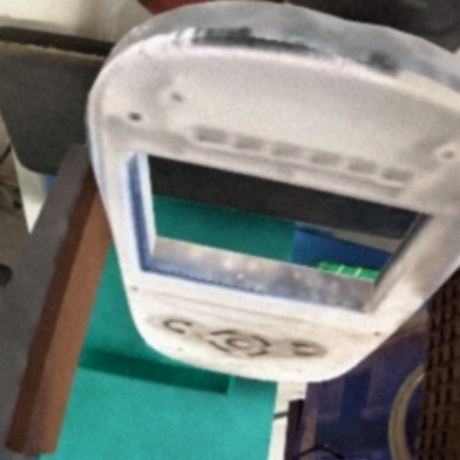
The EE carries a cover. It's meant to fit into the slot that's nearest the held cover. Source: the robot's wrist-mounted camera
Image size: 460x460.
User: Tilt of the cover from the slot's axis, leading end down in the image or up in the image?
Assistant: down
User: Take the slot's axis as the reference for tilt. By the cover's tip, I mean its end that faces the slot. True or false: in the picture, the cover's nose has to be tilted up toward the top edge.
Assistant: True
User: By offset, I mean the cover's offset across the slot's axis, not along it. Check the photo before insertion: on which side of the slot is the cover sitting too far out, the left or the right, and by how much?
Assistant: The right, 34 mm
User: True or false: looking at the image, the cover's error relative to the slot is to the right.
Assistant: True
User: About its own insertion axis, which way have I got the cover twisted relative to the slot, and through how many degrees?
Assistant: Clockwise, through 2.0 degrees.
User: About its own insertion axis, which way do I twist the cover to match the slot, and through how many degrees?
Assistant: Counterclockwise, through 2.0 degrees.
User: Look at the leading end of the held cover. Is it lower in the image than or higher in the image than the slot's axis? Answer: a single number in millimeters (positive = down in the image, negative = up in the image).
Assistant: 1
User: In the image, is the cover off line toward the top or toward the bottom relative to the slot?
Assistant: Toward the bottom
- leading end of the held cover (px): (239, 363)
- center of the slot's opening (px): (136, 360)
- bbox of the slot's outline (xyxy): [37, 322, 238, 396]
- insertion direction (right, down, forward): [-0.08, 0.46, 0.88]
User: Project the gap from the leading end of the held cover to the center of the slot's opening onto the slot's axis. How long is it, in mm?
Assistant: Hard to tell from nearly end-on: probably 0 to 18 mm. A side view would help.
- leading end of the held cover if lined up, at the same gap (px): (135, 357)
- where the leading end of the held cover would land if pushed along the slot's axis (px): (238, 365)
